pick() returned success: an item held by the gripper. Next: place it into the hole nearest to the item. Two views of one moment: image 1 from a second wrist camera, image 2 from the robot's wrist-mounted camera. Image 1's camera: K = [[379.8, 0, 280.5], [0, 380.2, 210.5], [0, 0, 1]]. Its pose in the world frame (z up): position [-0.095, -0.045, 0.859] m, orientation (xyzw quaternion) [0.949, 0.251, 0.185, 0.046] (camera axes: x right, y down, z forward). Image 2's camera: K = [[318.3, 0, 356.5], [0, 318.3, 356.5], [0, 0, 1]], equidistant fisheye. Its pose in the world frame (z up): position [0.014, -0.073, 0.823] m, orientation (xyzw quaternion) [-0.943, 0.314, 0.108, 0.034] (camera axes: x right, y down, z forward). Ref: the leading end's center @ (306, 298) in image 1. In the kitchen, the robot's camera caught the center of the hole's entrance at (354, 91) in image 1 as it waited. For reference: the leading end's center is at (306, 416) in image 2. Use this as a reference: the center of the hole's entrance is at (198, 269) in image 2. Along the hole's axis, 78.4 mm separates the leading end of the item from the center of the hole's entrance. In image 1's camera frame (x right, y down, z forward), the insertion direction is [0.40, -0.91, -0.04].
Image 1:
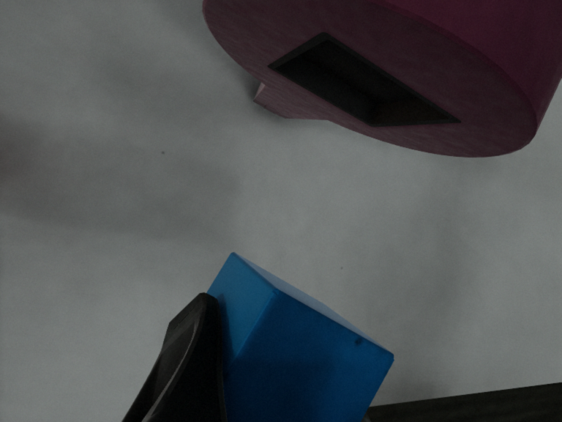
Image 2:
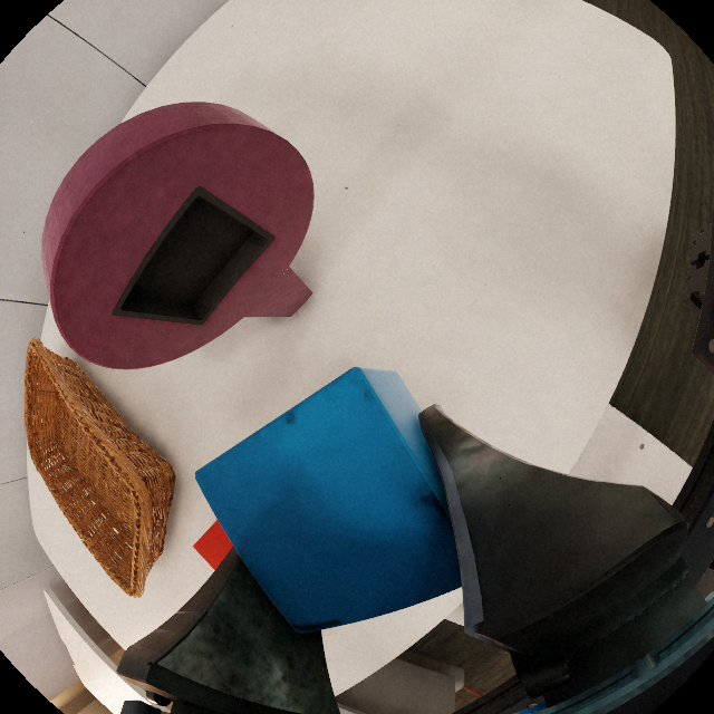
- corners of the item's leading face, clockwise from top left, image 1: (231, 250), (325, 304), (398, 357), (276, 288)
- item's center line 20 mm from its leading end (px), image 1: (277, 348)
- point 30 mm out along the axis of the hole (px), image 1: (322, 162)
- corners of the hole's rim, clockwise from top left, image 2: (198, 195), (269, 240), (202, 320), (119, 310)
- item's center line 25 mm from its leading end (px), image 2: (352, 493)
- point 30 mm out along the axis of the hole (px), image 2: (234, 318)
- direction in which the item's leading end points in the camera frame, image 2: [-0.52, -0.83, 0.19]
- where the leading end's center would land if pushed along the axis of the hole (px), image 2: (175, 244)
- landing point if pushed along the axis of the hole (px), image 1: (397, 93)

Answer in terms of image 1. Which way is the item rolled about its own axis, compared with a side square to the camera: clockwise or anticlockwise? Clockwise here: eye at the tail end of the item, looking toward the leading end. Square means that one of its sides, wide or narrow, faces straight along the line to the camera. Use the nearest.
clockwise

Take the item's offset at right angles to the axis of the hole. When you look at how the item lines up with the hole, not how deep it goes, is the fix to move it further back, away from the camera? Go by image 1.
Yes

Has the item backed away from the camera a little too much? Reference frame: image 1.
No

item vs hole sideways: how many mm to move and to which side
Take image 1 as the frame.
15 mm, left

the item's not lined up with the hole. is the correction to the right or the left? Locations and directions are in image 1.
to the left

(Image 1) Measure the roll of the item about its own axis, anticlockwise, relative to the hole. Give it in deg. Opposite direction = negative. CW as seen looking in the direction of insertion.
-1

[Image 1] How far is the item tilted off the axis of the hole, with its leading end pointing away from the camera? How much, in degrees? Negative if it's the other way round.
+8

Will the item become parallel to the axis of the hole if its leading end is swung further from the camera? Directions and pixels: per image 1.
no

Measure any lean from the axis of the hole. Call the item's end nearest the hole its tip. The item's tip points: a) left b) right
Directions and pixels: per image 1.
b

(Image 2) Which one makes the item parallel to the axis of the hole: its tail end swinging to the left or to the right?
right

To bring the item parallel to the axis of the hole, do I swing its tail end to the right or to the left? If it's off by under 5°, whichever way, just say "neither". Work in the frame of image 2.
right

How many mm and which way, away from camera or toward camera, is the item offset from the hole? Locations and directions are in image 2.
21 mm toward the camera.

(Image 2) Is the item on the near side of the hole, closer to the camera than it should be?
Yes
